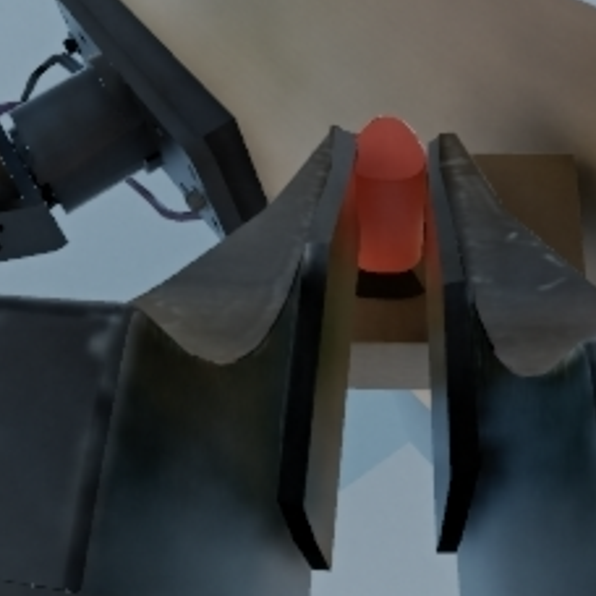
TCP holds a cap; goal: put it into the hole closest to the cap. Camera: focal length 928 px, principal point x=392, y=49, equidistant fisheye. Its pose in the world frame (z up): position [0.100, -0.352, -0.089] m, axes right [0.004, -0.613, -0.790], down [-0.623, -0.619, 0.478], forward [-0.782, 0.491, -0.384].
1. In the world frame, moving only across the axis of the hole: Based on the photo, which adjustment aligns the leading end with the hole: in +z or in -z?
+z

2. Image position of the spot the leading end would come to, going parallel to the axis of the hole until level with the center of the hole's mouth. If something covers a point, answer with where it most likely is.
x=385, y=248

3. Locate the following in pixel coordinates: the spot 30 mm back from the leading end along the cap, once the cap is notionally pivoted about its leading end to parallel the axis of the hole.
x=385, y=156

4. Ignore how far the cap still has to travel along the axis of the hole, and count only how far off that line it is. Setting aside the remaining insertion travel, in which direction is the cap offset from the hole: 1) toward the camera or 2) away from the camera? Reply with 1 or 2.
2

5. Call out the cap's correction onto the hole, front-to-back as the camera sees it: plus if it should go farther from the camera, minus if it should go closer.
-2.1 mm

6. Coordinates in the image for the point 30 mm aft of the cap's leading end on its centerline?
x=386, y=157

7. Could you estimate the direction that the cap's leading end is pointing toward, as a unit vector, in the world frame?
[-1.00, 0.01, 0.00]

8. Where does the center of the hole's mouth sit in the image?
x=386, y=258

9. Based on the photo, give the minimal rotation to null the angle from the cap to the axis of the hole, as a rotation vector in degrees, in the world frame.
[0, 0, 1]

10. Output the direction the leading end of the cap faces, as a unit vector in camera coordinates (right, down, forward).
[-0.01, 0.62, 0.79]

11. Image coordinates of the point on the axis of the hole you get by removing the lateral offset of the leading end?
x=386, y=255

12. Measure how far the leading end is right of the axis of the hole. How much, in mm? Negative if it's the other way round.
-0.1

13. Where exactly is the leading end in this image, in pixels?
x=385, y=244

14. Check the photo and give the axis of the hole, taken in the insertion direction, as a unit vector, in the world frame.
[-1.00, 0.00, 0.00]

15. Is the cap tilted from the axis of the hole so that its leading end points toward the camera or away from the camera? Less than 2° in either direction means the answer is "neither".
neither
